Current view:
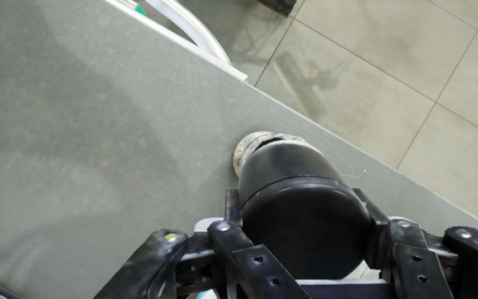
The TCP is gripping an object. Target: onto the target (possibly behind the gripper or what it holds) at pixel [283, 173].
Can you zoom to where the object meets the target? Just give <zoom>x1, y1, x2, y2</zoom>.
<zoom>170, 90, 370, 290</zoom>
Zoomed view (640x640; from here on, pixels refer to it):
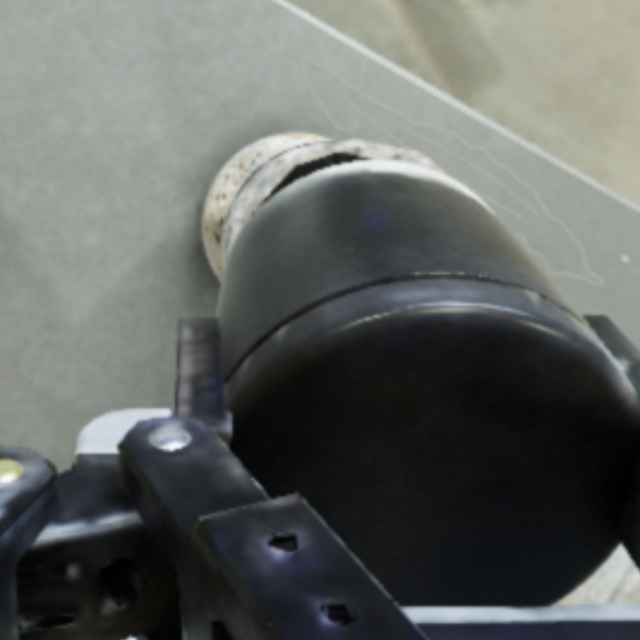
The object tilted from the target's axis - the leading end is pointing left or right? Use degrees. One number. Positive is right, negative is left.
-1
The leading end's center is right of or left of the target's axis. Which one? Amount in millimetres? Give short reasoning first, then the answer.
Leading end at (365, 287), target at (361, 269)
Gap along the axis ≈ 15.9 mm
Pushed straight on, it lands at (353, 278)
Its miss has a component of 8.6 px left
Scale that way ≈ 5.29 px/mm
Offset = 8.6 / 5.29 = 1.6 mm
So: left, 1.6 mm
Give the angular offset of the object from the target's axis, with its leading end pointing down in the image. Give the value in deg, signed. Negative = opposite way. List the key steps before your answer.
Leading end at (365, 287)
50 mm back along its center line: (420, 490)
If it were straight, that would be at (423, 333)
The difference has a component of 165.3 px down in the image
At about 7.68 px/mm, that's 165.3 / 7.68 = 21.5 mm
Its tail end leans asin(21.5 / 50) = 25° that way, so its leading end points up in the image
So: -25
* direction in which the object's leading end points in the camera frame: [-0.02, -0.45, 0.89]
